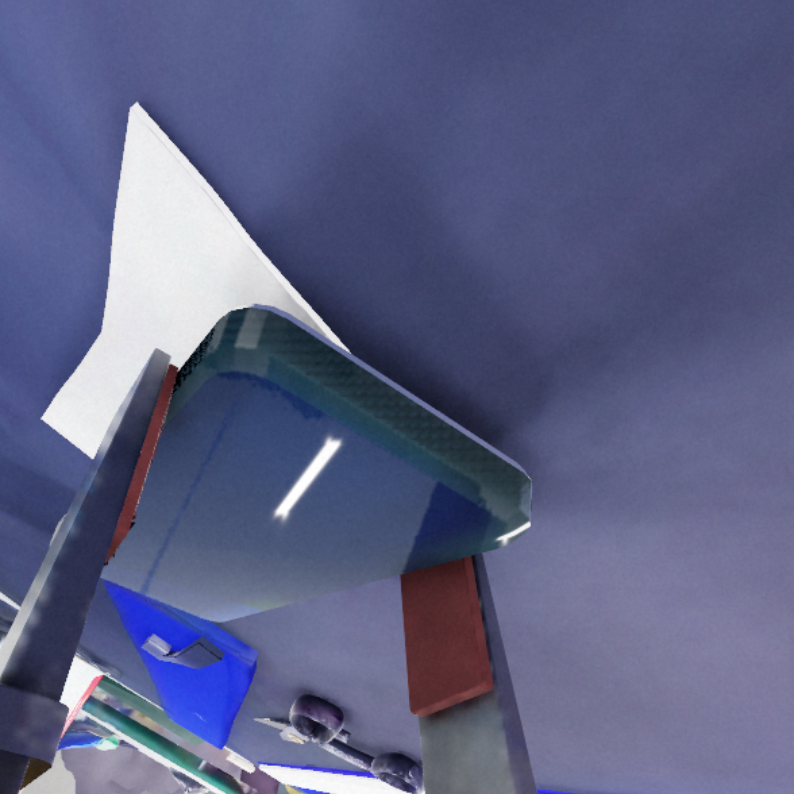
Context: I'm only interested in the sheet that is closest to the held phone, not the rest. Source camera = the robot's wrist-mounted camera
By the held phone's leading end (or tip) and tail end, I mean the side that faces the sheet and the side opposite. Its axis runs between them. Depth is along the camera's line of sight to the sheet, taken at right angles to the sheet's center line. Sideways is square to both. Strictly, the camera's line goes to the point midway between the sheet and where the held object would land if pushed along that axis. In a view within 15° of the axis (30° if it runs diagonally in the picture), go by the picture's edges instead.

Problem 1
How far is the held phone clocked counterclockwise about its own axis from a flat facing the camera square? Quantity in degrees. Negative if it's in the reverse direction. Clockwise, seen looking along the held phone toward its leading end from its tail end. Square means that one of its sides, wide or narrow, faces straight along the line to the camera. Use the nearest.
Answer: -20
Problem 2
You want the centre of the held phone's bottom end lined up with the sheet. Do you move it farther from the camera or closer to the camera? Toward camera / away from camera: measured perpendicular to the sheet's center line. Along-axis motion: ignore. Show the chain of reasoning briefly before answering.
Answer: Leading end at x=231, y=508, sheet at x=193, y=431
Gap along the axis ≈ 21.9 mm
Pushed straight on, it lands at x=265, y=455
Its miss has a component of 21.7 px closer to the camera
Scale that way ≈ 1.49 px/mm
Offset = 21.7 / 1.49 = 14.6 mm
Answer: Farther
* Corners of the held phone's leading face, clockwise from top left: x=247, y=282, x=550, y=481, x=226, y=594, x=57, y=522
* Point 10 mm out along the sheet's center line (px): x=177, y=452
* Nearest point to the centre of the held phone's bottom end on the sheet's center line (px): x=157, y=479
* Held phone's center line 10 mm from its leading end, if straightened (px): x=215, y=534
